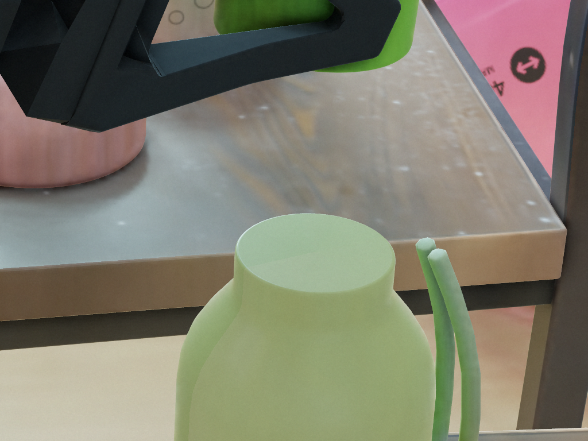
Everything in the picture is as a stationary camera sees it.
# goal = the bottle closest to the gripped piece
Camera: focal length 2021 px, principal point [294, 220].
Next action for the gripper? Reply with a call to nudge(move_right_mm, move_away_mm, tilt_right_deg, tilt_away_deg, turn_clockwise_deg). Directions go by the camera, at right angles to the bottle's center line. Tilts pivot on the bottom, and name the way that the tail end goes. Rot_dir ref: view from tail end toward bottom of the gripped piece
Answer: nudge(4.1, 2.2, -4, -1, 0)
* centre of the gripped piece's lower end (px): [312, 31]
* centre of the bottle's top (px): [315, 251]
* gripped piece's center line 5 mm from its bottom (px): [315, 12]
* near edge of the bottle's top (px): [313, 293]
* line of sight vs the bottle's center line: 60°
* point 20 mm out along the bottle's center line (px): [319, 182]
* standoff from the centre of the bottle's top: 62 mm
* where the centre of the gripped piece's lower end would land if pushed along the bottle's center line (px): [298, 254]
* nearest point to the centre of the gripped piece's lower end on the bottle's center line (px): [329, 29]
